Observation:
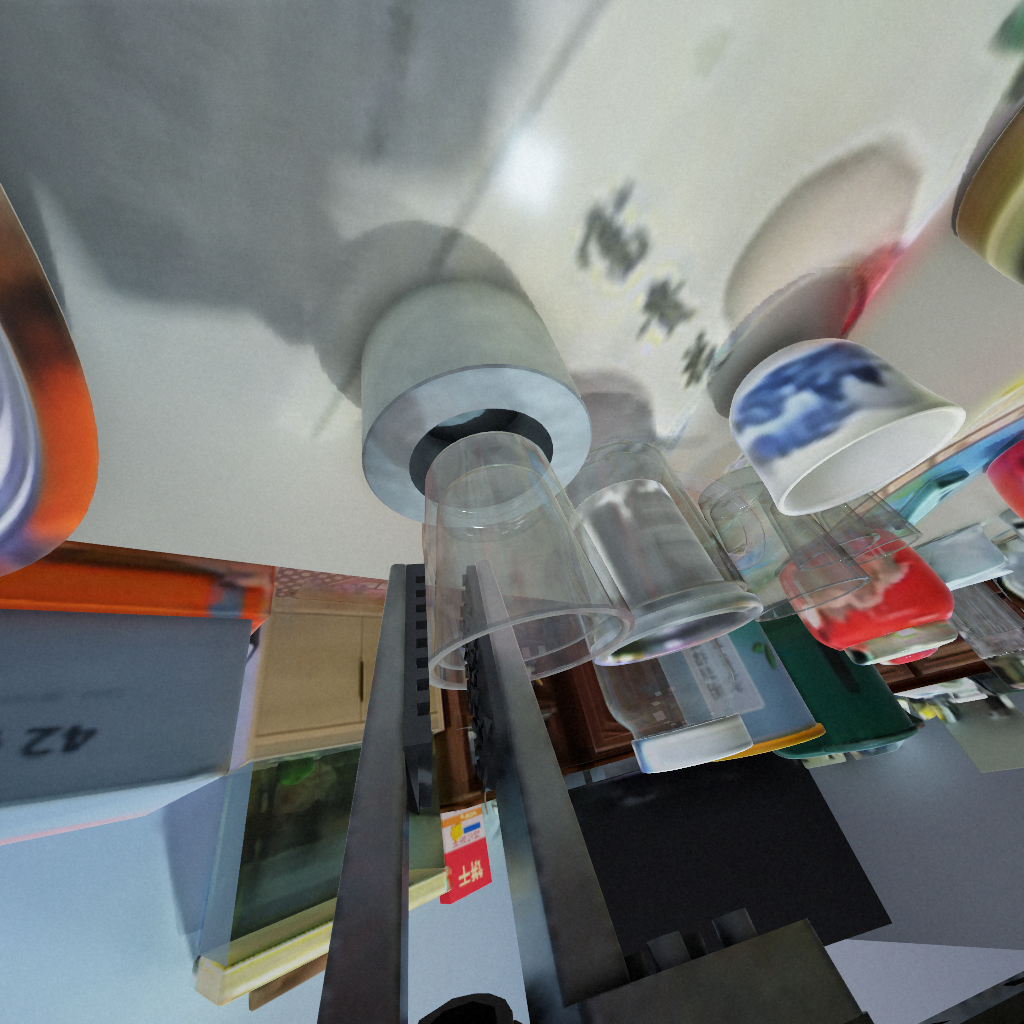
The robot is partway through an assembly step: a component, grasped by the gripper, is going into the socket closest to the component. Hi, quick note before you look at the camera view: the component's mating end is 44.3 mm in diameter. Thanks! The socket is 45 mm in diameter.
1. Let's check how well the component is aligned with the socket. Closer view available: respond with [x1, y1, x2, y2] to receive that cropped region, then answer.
[260, 300, 640, 680]
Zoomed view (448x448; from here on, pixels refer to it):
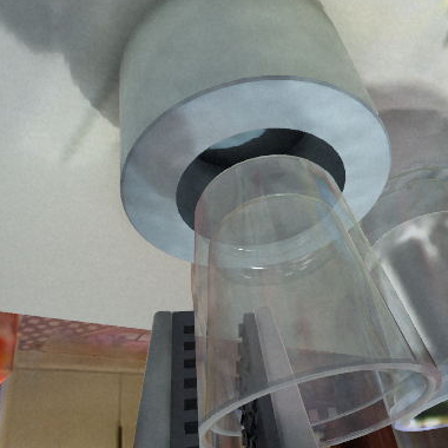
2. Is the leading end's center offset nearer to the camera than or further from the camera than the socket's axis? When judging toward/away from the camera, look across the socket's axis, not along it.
Further
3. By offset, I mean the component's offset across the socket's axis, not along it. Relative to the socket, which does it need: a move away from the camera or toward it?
toward
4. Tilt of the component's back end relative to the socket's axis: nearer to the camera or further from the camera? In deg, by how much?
Nearer, 3.1°
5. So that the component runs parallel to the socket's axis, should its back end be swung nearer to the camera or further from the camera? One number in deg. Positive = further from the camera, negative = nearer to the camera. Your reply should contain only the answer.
3.1
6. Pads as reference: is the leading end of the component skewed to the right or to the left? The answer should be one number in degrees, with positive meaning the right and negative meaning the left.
-3.0
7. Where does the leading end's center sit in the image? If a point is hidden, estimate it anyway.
(268, 208)
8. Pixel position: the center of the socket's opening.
(263, 195)
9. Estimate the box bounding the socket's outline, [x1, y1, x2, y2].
[175, 128, 345, 245]
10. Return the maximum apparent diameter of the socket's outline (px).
172 px
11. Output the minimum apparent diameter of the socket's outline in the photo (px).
114 px
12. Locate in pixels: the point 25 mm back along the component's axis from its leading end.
(287, 286)
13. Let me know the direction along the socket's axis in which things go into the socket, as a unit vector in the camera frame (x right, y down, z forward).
[-0.22, -0.81, 0.54]
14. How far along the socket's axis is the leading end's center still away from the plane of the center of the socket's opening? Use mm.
3 mm
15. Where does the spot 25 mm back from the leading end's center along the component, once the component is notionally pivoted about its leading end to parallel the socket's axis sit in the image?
(287, 289)
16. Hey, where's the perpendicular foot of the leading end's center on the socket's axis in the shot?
(265, 204)
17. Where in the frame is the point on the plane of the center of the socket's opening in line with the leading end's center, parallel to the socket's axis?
(265, 199)
